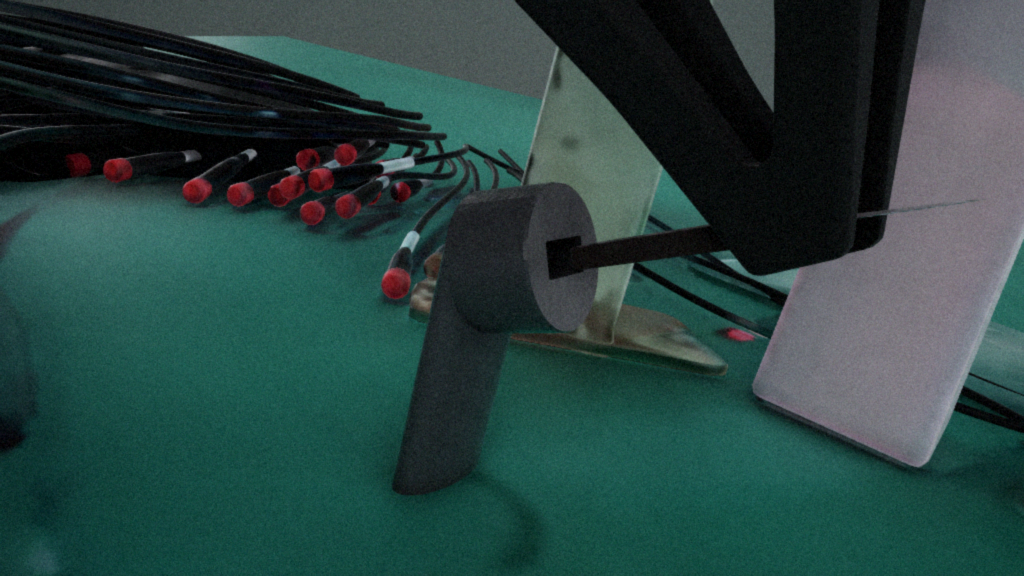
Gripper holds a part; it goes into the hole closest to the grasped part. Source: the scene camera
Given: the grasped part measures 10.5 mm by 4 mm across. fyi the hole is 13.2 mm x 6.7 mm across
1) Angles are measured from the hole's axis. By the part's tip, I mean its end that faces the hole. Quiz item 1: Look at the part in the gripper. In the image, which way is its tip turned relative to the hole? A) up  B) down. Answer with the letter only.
B

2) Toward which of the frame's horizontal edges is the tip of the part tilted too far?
Toward the bottom edge

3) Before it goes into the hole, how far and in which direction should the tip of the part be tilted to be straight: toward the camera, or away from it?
11° toward the camera

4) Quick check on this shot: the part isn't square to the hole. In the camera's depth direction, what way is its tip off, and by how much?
Away from the camera, 11°

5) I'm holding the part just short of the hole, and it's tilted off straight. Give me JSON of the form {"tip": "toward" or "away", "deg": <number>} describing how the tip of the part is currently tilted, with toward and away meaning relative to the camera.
{"tip": "away", "deg": 11}
